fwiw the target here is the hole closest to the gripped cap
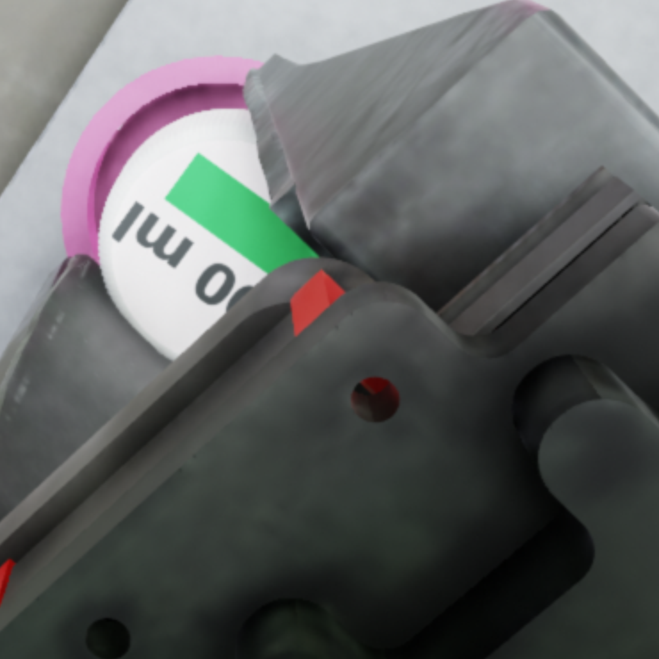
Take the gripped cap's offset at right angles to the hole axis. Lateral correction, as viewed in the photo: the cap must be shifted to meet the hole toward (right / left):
Left
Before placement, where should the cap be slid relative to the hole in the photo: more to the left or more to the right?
It should be slid more to the left.
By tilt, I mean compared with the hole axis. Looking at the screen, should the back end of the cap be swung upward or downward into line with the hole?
upward
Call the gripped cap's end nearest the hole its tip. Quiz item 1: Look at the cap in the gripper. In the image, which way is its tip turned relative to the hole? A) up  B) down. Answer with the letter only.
A
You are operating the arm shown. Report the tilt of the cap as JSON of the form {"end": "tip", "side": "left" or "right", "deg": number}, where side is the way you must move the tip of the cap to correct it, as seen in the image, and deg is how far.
{"end": "tip", "side": "left", "deg": 2}
